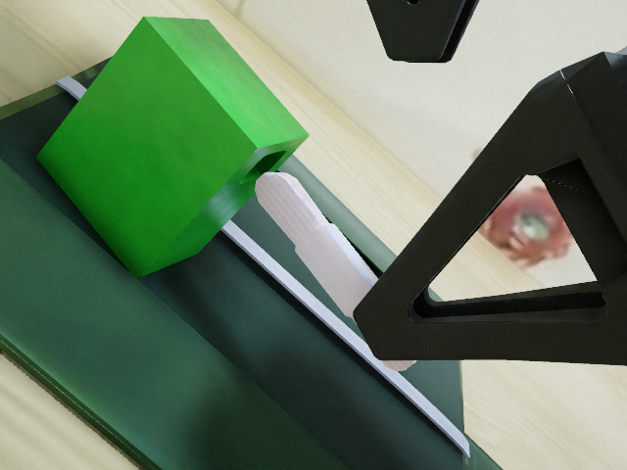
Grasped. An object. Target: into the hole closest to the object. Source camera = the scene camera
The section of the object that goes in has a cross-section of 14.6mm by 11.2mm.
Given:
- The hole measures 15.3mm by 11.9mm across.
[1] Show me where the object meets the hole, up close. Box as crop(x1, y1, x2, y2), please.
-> crop(180, 80, 410, 310)
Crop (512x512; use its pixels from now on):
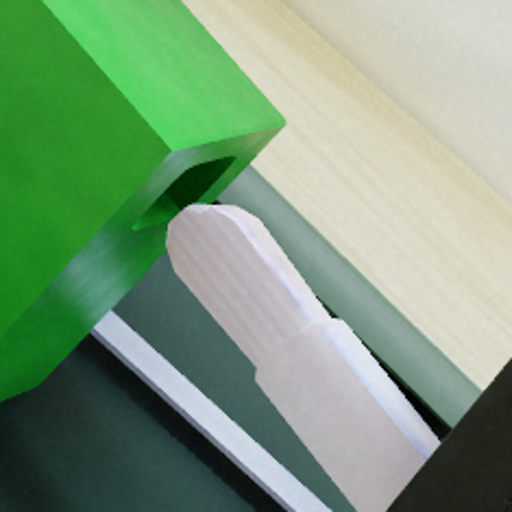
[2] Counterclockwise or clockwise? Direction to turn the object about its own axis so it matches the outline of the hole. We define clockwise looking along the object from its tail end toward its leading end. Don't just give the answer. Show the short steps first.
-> Across its leading end, its midline runs from [172, 233] to [216, 195]
Matched to the hole, that would run from [174, 233] to [213, 196]
So it's rolled about 13° clockwise
=> Counterclockwise
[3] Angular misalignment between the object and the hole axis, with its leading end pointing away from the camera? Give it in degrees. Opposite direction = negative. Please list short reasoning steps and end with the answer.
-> If it were straight, the object would be seen about 78° from end-on
It's seen about 78° from end-on
Its tail end leans 78 - 78 = 0°
=> 0
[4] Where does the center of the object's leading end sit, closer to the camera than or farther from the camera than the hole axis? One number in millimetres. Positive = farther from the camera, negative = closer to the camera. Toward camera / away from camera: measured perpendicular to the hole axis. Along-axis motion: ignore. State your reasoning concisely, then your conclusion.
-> Leading end at [194, 214], hole at [185, 192]
Gap along the axis ≈ 2.4 mm
Pushed straight in, it lands at [181, 200]
Its miss has a component of 3.6 px farther from the camera
Scale that way ≈ 1.82 px/mm
Offset = 3.6 / 1.82 = 2.0 mm
=> 2.0
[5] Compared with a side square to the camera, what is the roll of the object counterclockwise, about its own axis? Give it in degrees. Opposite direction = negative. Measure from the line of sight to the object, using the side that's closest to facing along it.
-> 13
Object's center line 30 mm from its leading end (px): [345, 407]
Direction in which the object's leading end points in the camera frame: [-0.61, -0.78, 0.12]
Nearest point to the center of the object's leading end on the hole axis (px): [197, 207]
